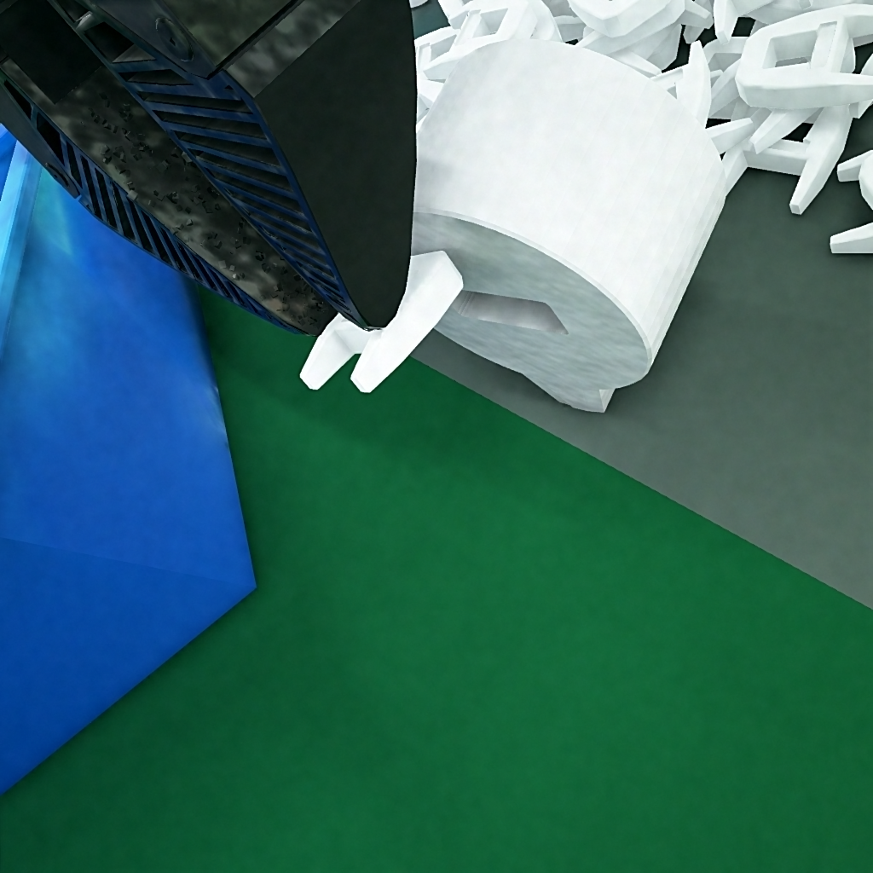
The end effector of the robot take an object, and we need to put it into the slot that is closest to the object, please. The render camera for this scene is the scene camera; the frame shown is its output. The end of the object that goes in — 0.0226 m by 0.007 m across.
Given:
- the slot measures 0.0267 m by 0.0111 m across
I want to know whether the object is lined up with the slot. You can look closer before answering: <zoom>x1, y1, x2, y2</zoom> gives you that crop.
<zoom>210, 50, 610, 450</zoom>
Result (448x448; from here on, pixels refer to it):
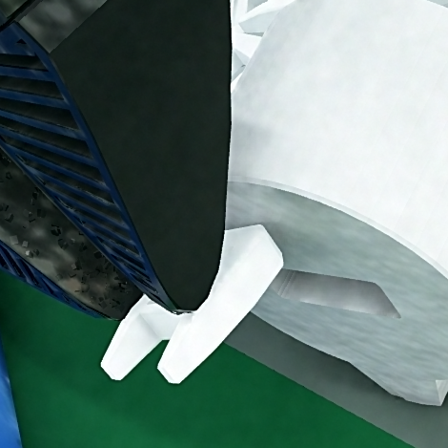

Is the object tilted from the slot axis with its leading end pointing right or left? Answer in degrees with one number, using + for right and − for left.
14

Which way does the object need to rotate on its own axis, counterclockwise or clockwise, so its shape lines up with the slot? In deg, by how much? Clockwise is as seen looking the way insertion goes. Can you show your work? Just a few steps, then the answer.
Across its leading end, its midline runs from [241, 225] to [264, 259]
Matched to the slot, that would run from [245, 225] to [260, 259]
So it's rolled about 18° counterclockwise
Answer: Clockwise, 18 degrees

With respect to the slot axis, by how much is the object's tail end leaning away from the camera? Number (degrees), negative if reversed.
-8

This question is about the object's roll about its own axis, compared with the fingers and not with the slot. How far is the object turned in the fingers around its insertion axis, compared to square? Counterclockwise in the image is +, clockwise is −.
-2°

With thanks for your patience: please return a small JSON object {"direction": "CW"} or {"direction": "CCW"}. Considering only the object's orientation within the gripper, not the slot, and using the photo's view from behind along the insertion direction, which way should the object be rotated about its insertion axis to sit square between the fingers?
{"direction": "CCW"}

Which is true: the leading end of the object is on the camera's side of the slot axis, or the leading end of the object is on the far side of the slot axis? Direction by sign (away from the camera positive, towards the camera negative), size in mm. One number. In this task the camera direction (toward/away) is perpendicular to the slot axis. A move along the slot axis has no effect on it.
-7.0

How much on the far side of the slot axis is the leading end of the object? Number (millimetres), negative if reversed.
-7.0
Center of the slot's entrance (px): [325, 290]
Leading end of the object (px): [253, 242]
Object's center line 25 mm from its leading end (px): [152, 345]
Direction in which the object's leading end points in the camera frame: [0.62, -0.70, 0.36]
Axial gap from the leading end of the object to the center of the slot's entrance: 1.3 mm
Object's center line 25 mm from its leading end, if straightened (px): [183, 374]
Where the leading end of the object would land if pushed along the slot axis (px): [256, 236]
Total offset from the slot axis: 16.0 mm
